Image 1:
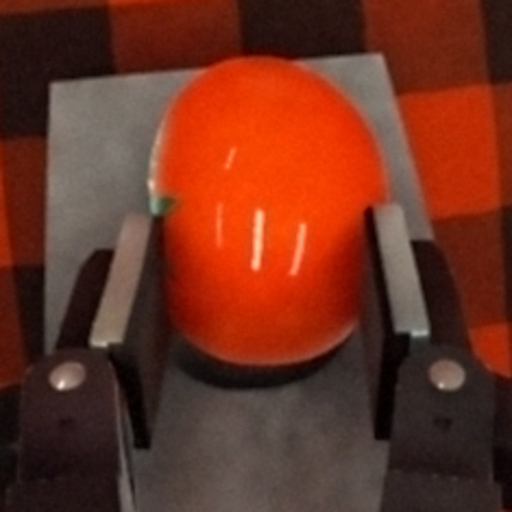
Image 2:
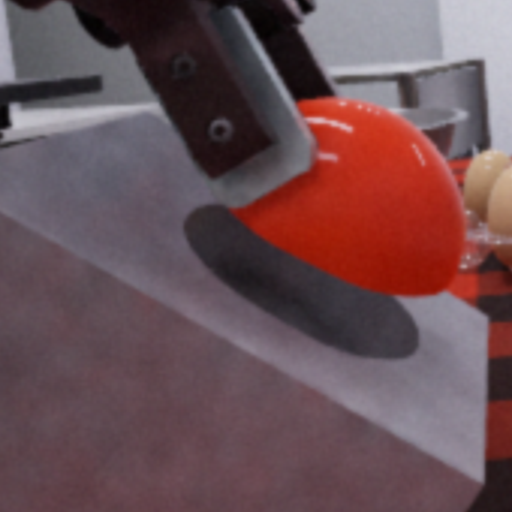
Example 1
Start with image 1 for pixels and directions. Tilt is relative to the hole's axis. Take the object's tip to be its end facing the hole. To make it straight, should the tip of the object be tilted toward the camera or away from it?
The tip should be tilted 3° toward the camera.
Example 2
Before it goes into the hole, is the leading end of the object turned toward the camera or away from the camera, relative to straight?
away
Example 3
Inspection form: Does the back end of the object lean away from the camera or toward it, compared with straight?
The back end leans 3° toward the camera.
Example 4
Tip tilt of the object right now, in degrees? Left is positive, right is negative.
+7°
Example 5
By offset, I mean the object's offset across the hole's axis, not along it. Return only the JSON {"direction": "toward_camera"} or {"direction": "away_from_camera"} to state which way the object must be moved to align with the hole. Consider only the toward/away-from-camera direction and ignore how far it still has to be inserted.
{"direction": "away_from_camera"}
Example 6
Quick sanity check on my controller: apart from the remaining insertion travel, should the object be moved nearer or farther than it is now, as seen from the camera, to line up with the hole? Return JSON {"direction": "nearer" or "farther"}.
{"direction": "farther"}
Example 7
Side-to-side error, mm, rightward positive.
2.0 mm
